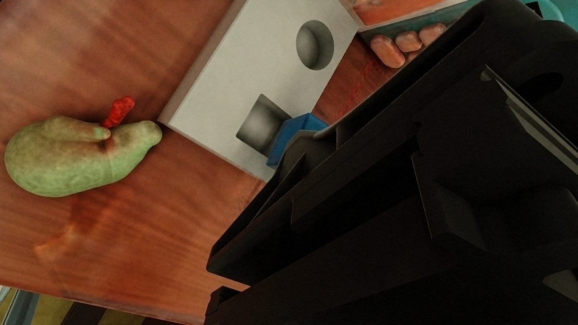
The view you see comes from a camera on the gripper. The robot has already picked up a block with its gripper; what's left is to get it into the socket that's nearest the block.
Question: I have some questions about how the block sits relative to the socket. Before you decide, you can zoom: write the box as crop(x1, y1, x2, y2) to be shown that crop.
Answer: crop(190, 60, 350, 220)
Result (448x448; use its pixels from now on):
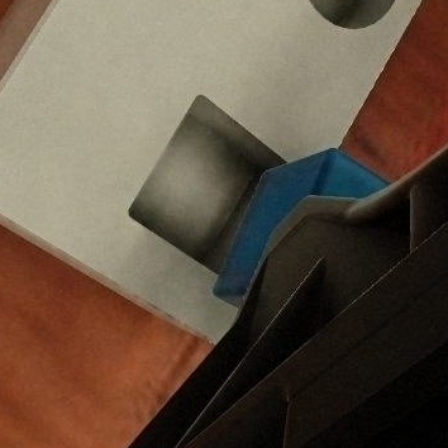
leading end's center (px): (292, 261)
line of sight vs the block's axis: 28°
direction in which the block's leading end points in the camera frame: [-0.45, 0.03, 0.89]
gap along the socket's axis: 12.9 mm
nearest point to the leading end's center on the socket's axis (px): (244, 195)
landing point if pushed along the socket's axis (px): (263, 253)
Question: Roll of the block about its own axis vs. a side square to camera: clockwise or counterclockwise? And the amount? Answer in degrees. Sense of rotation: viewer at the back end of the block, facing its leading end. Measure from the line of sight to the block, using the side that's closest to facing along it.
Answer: clockwise, 32°
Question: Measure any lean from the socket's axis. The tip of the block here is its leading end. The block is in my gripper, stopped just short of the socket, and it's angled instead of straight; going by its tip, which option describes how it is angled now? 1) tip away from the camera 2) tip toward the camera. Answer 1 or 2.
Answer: 1
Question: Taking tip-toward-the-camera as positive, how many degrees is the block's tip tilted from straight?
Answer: -7 degrees
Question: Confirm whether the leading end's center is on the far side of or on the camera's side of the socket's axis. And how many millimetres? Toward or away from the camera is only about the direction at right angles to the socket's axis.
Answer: far side, 15.9 mm
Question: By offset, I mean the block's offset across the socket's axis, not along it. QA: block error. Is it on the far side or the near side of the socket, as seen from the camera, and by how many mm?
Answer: Far side, 15.9 mm
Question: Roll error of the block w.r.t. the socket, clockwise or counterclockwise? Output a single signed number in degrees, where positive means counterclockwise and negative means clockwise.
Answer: 4
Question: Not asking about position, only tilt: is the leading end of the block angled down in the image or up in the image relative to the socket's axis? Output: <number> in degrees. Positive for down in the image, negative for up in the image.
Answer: 11
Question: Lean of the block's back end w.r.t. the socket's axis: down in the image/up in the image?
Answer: up
